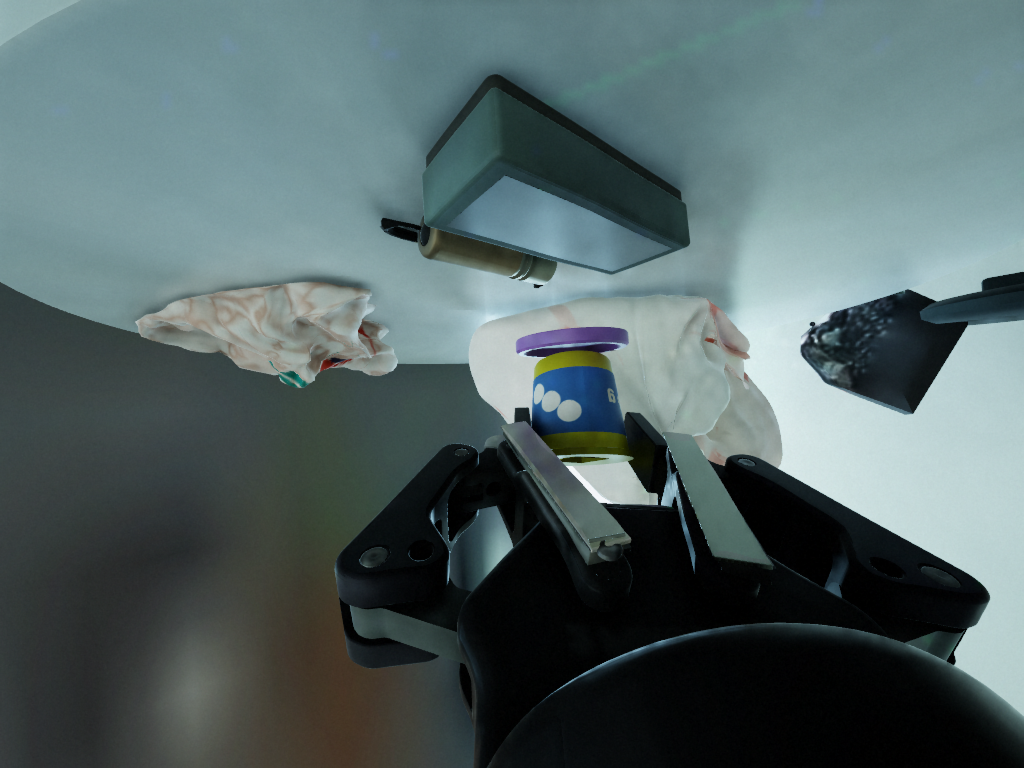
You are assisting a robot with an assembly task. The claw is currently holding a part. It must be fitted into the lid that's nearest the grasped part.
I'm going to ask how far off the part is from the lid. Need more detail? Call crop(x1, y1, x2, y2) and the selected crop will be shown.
crop(480, 300, 680, 500)
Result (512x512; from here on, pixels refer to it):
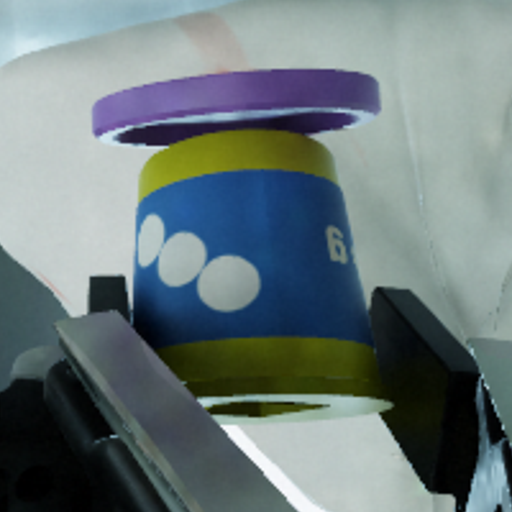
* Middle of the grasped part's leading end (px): [234, 168]
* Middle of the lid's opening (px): [232, 130]
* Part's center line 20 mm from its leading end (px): [242, 266]
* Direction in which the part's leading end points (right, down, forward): [-0.01, -0.94, 0.33]
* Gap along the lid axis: 6.0 mm
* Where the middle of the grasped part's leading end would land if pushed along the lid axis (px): [233, 137]
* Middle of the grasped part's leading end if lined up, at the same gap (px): [234, 163]
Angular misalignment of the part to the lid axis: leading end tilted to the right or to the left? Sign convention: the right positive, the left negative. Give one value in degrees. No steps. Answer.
-1
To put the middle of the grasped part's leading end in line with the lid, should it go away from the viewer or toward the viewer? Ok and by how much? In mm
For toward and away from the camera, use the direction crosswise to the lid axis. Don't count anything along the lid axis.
Can't tell exactly from this view: somewhere between 20.0 mm toward and 3.0 mm toward. I'd look again from closer, or from another side.
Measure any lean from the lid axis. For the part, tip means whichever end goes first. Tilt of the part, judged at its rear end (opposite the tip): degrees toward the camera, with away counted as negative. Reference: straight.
18°
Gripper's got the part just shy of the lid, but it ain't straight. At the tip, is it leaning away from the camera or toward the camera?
Away
